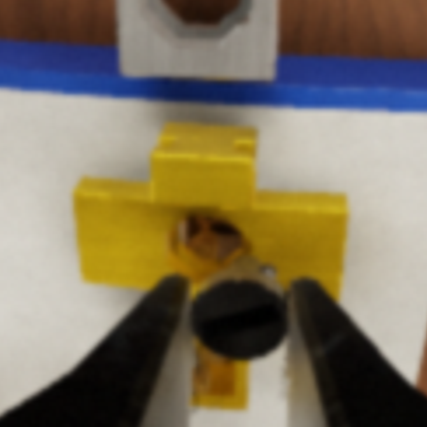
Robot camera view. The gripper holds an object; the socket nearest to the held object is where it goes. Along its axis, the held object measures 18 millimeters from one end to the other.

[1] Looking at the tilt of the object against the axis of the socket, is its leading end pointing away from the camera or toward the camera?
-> Away
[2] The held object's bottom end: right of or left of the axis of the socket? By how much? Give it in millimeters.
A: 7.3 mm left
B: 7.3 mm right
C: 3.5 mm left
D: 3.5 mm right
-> B
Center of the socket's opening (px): [207, 252]
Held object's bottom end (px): [247, 267]
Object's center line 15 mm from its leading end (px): [241, 310]
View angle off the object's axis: 27°
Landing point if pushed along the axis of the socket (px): [248, 256]
